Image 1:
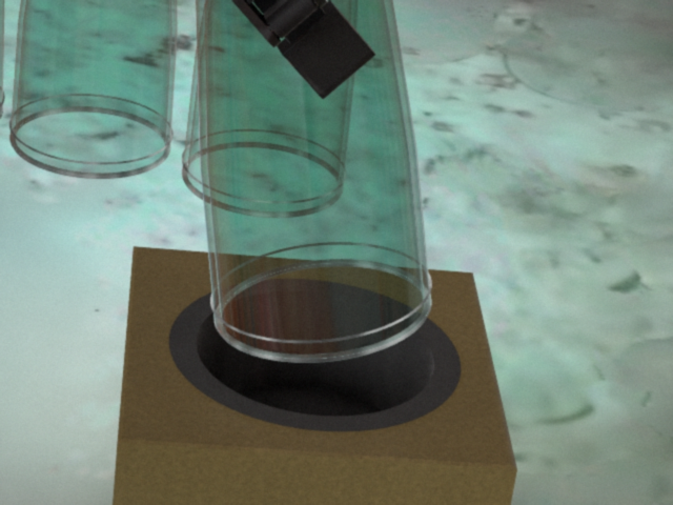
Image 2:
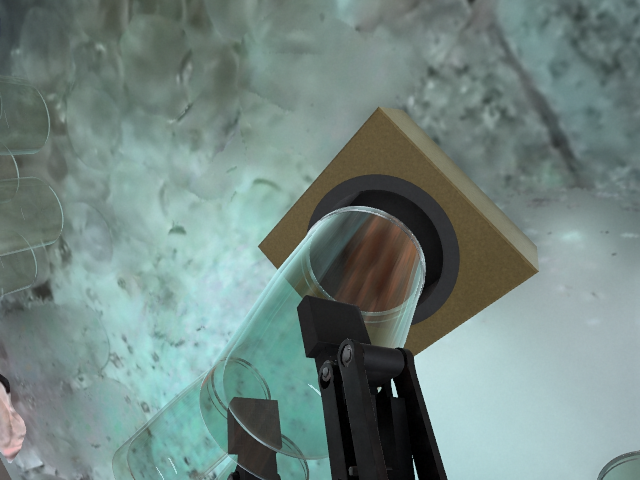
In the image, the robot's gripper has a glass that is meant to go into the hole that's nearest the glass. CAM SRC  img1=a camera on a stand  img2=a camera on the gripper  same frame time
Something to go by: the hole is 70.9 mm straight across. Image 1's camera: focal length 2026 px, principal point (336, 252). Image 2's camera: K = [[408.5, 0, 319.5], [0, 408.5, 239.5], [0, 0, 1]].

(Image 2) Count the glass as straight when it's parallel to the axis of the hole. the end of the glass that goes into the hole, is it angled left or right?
left

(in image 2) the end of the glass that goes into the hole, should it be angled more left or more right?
right

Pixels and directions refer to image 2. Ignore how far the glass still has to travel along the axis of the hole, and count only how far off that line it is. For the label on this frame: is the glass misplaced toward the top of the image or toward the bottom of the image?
Bottom

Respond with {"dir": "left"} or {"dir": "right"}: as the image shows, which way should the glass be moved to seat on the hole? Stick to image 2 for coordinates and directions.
{"dir": "right"}

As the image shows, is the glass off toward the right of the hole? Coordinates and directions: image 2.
No

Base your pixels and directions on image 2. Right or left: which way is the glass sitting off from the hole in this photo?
left

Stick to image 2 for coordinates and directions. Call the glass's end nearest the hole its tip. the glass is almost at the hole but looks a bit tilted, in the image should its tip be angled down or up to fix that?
its tip should be angled down.

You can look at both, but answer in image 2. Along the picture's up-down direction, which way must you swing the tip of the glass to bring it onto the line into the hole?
Downward
